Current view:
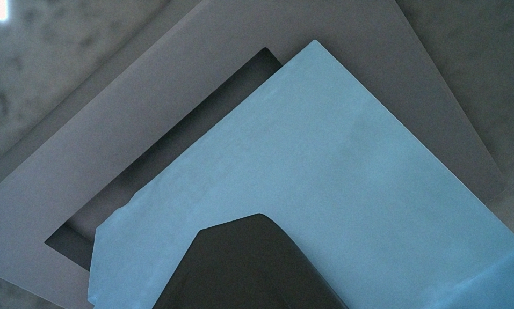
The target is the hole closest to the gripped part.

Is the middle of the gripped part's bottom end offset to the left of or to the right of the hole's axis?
right
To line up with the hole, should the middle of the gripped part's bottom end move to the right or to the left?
left
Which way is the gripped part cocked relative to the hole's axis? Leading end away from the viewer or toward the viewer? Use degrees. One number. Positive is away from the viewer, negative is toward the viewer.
6.8
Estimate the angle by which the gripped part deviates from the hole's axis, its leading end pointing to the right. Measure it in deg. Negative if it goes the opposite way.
1.6
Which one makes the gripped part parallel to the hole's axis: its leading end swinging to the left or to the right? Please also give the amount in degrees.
1.6° left
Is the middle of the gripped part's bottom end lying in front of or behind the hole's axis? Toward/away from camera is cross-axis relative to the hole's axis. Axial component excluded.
in front
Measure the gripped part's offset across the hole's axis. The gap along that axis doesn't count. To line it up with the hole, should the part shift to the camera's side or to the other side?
the other side
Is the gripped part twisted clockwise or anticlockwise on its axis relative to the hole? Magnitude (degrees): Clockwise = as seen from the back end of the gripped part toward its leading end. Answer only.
0.7° clockwise
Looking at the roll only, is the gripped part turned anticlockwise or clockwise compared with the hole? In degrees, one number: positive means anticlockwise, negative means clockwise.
-0.7
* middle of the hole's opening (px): (246, 230)
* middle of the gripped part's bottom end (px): (289, 226)
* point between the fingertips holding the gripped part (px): (337, 301)
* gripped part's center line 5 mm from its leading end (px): (294, 240)
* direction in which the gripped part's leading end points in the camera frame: [-0.19, -0.46, 0.87]
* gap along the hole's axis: 7.5 mm
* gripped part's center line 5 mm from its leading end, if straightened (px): (295, 242)
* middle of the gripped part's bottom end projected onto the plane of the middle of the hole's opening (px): (280, 205)
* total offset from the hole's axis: 10.3 mm
